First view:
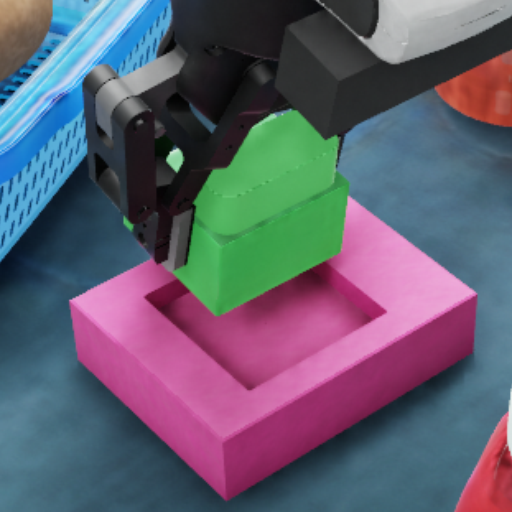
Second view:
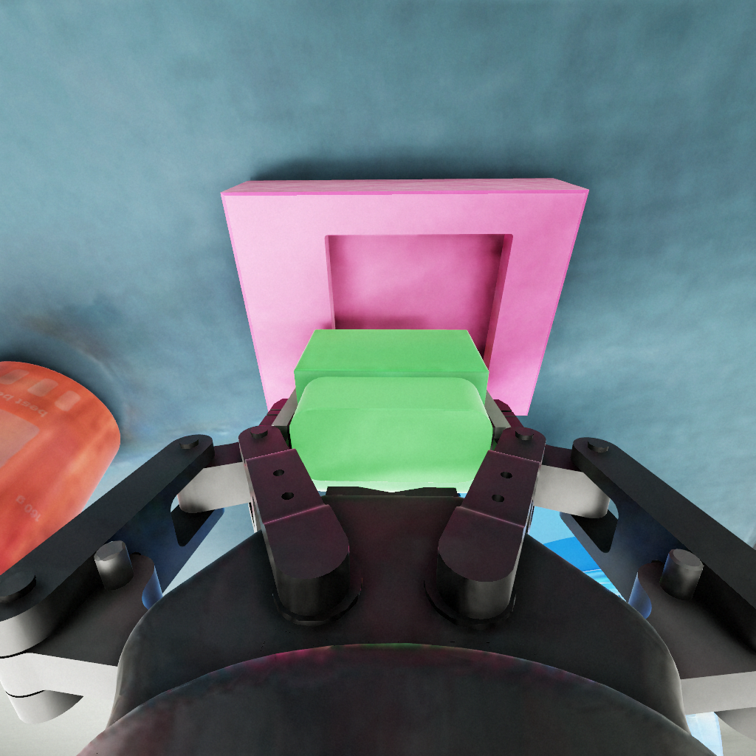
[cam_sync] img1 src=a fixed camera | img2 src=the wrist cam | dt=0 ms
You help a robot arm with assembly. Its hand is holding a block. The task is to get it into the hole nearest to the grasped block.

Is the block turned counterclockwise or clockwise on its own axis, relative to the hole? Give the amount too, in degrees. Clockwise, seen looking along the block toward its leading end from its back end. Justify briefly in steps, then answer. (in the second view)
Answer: Across its leading end, its midline runs from [319, 395] to [460, 396]
Matched to the hole, that would run from [319, 395] to [460, 396]
So it's rolled about 0°
=> 0°
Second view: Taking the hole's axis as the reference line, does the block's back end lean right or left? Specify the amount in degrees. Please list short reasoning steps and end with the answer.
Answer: Leading end at [390, 396]
50 mm back along its center line: [389, 473]
If it were straight, that would be at [392, 486]
The difference has a component of 1.4 px left
At about 3.05 px/mm, that's 1.4 / 3.05 = 0.5 mm
Its back end leans asin(0.5 / 50) = 1° that way, so its leading end points right
=> left, 1°
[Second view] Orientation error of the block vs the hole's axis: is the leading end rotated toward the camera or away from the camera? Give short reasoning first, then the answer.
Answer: If it were straight, the block would be seen about 37° from end-on
It's seen about 30° from end-on
Its back end leans 37 - 30 = 7° toward the camera, so its leading end points away from the camera
=> away
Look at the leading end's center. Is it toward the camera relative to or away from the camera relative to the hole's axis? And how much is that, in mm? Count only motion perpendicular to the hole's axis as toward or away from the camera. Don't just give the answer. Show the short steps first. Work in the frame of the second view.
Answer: The second view: leading end at [390, 396], hole at [414, 320]
The first view: leading end at [232, 237], hole at [265, 304]
Let g be the gap along the axis, d the offset away from the second view's camera, and s the offset to the right in the second view
s ≈ -13.0 mm
In the second view it looks 30.5 mm out along the axis: 0.44 g + 0.9 d + 0.09 s = 30.5
In the first view it looks 27.1 mm out along the axis: 0.74 g + 0.5 d - 0.45 s = 27.1
Solving: g = 7.4 mm, d = 31.6 mm
=> away, 31.6 mm
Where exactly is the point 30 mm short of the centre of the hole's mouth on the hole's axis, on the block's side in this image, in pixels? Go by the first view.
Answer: [262, 245]
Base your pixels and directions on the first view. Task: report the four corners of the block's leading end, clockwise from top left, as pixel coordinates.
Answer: [122, 222], [247, 163], [342, 251], [217, 317]
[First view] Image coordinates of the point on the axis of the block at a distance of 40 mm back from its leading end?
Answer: [237, 161]
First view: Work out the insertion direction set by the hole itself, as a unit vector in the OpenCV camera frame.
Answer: [-0.02, 0.70, 0.72]
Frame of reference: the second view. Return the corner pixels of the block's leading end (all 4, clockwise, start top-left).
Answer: [313, 329], [468, 329], [454, 452], [324, 451]
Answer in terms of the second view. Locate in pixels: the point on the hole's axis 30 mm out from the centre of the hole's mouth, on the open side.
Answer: [420, 358]
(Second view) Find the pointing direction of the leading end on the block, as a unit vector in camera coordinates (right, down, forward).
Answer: [0.03, -0.46, 0.89]
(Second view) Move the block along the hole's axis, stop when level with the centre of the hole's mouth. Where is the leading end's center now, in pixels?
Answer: [389, 386]
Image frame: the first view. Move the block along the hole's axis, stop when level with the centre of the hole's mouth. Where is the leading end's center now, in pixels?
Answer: [233, 250]
